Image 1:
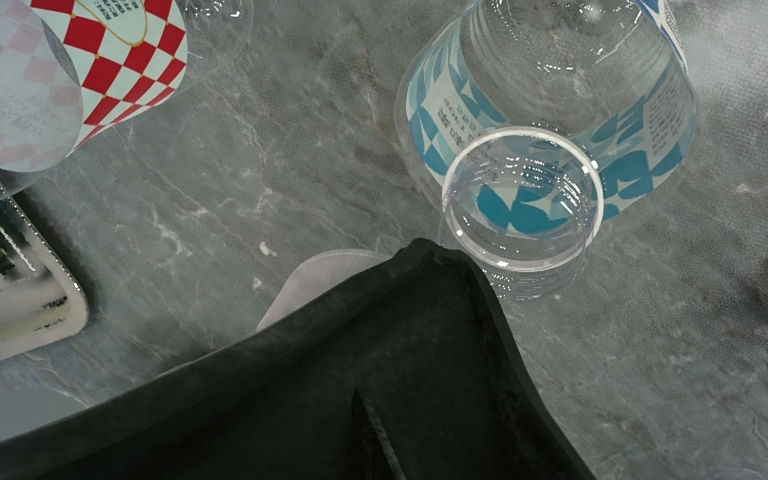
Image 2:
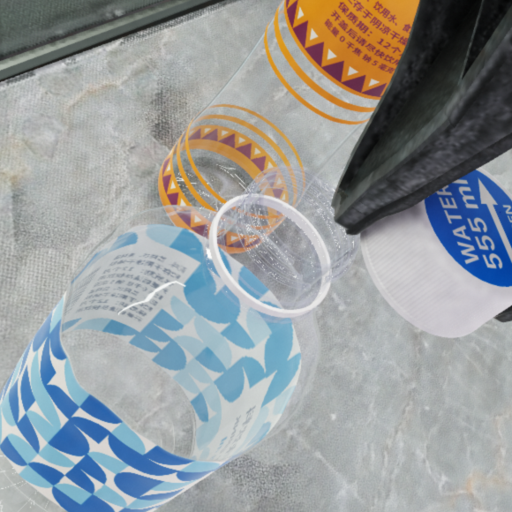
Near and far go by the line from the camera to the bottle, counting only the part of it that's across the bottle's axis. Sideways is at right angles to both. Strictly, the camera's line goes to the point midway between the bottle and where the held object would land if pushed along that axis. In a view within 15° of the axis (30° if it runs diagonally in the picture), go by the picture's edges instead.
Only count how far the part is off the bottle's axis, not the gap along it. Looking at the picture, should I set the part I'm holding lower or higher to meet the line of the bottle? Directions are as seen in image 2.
higher

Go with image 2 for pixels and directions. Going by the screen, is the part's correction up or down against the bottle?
The correction is up on the screen.

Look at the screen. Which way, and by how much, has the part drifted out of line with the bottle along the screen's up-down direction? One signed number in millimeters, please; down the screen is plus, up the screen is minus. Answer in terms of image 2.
+21.6 mm
